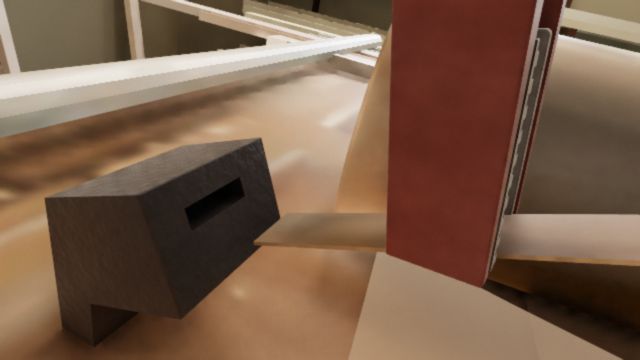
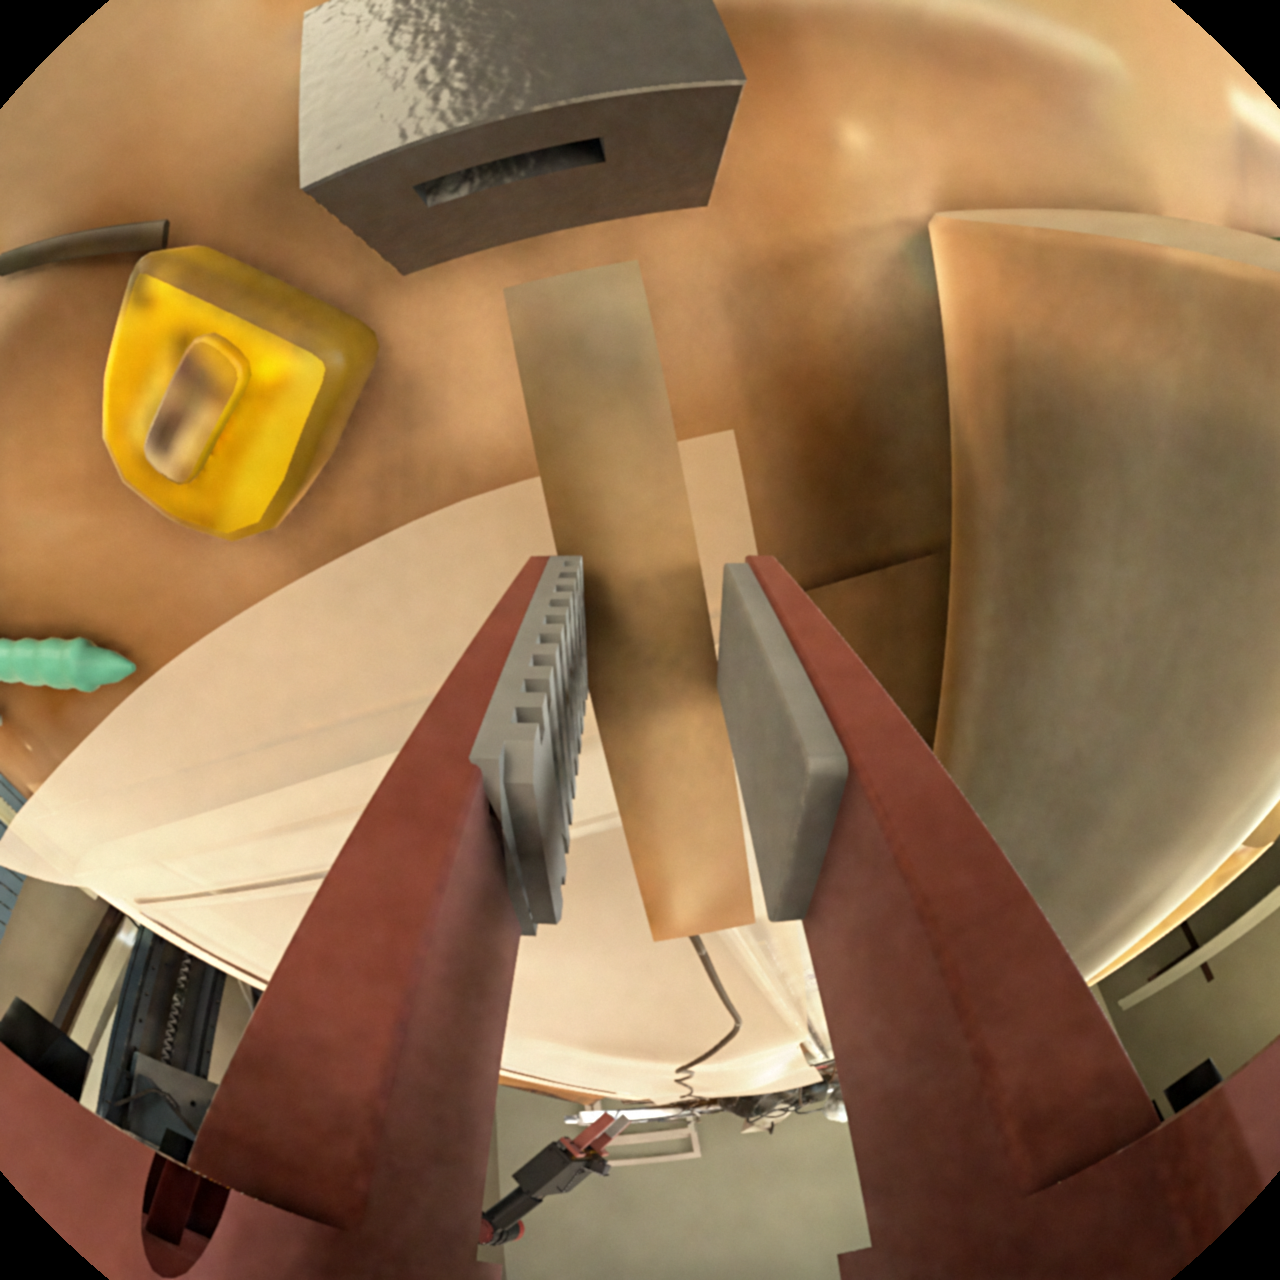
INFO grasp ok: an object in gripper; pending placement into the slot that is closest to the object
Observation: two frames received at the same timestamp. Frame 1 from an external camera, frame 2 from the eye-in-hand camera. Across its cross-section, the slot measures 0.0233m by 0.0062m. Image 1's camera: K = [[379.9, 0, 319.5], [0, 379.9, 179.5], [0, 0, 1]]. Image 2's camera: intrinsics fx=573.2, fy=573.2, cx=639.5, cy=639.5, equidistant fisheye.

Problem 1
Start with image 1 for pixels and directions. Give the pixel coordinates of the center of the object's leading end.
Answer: (272, 227)

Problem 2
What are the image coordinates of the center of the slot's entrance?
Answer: (217, 201)

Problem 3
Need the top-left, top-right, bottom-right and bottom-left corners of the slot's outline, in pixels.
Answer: (184, 208), (239, 176), (244, 196), (191, 231)

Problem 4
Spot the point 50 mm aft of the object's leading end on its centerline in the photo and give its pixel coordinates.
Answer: (462, 233)

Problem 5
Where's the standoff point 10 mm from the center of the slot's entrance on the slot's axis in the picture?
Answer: (246, 201)

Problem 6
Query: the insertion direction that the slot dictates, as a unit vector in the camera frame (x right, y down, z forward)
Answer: [-0.89, 0.04, 0.45]

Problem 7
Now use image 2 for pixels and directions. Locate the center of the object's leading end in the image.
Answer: (570, 273)

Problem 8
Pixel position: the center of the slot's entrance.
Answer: (510, 169)

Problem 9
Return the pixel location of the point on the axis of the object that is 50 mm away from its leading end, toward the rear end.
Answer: (644, 636)

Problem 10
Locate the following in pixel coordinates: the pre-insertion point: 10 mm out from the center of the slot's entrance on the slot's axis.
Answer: (522, 233)

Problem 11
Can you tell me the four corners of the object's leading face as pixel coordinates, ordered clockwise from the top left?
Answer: (502, 288), (637, 259), (637, 262), (504, 291)

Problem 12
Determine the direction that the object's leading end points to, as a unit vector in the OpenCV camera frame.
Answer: [-0.20, -0.95, -0.25]

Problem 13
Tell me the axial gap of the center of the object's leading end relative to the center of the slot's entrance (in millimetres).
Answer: 12.8 mm

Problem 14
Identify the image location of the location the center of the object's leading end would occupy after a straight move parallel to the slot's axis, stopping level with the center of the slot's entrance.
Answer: (553, 196)

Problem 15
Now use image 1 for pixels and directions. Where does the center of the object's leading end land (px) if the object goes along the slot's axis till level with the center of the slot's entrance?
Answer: (235, 226)

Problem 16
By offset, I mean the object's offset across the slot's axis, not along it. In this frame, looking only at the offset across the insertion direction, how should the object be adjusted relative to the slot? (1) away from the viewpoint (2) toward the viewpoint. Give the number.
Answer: 2

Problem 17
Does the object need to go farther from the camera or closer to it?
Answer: Closer to the camera, by 7.9 mm.

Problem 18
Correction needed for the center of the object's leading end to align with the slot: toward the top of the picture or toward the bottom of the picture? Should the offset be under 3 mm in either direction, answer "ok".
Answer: up

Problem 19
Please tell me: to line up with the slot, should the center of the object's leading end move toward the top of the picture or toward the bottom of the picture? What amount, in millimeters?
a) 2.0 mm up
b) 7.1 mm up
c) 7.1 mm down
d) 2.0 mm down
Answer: b

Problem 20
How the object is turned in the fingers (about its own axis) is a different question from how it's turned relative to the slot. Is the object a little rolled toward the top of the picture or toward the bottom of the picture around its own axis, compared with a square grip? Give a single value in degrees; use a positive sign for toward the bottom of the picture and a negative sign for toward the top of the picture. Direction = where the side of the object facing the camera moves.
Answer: -1
